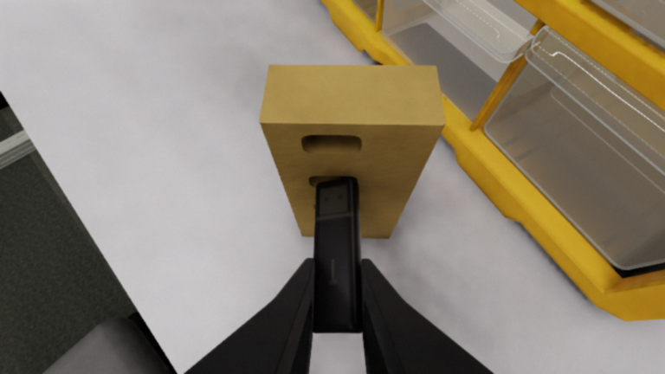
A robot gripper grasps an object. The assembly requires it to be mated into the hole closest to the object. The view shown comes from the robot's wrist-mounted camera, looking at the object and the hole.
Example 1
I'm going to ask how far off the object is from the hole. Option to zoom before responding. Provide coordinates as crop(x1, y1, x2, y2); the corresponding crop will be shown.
crop(250, 110, 470, 330)
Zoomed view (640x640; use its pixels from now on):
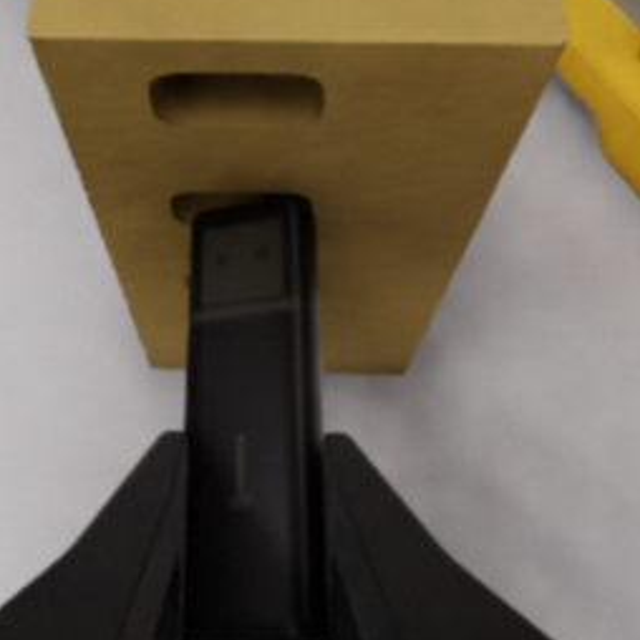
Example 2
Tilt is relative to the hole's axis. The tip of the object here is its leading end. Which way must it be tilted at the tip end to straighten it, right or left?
right
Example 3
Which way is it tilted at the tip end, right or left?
left
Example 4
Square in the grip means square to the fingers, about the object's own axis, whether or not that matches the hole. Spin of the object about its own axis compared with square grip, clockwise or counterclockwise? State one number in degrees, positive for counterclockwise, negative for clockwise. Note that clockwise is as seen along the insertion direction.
21.0
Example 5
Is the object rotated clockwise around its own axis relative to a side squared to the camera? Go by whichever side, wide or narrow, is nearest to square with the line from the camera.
no
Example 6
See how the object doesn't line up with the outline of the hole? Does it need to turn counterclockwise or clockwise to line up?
clockwise
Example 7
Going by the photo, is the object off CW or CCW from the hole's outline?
It's off 20.1° CCW.
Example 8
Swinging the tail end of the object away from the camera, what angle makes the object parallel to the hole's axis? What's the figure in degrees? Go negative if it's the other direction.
0.7
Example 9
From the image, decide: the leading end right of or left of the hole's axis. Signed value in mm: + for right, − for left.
1.7
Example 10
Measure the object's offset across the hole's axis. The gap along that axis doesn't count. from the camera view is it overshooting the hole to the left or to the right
to the right
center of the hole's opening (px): (241, 210)
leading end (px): (253, 213)
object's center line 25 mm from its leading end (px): (253, 376)
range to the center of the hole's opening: 13.2 cm
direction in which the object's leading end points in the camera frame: [0.01, -0.89, 0.46]
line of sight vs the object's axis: 62.2 degrees
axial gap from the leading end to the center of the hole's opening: 0.5 mm
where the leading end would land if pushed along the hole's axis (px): (253, 210)
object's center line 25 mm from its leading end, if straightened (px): (248, 376)
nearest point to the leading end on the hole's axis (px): (241, 213)
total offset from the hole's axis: 1.8 mm
